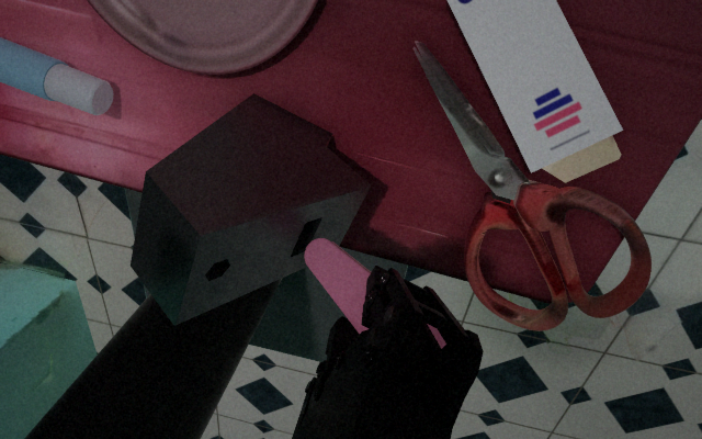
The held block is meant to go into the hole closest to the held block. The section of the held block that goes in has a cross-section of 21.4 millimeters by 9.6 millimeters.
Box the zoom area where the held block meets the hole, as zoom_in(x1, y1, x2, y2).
zoom_in(250, 190, 370, 310)
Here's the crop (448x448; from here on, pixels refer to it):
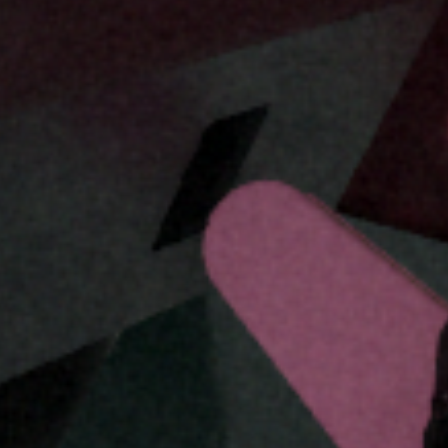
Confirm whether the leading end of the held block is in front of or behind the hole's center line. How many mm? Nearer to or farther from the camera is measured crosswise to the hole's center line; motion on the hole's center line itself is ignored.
1 mm in front
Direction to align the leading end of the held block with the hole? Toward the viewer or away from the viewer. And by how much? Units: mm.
1 mm away
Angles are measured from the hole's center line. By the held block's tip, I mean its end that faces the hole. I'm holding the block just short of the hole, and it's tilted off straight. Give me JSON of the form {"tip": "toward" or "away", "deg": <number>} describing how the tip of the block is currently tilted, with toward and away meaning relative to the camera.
{"tip": "away", "deg": 3.6}
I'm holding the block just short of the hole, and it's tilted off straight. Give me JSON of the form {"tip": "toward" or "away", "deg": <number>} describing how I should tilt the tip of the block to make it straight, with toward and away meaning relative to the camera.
{"tip": "toward", "deg": 3.6}
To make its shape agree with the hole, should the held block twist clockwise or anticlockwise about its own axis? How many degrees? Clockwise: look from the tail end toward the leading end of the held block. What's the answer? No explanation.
31.2 degrees anticlockwise
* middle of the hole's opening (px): [209, 178]
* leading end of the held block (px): [234, 206]
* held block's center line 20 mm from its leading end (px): [329, 306]
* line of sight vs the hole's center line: 65.7 degrees
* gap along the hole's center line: 6 mm
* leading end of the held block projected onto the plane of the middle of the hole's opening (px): [206, 178]
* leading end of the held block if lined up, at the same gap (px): [238, 207]
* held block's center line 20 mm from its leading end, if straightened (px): [333, 306]
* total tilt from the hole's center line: 3.7 degrees
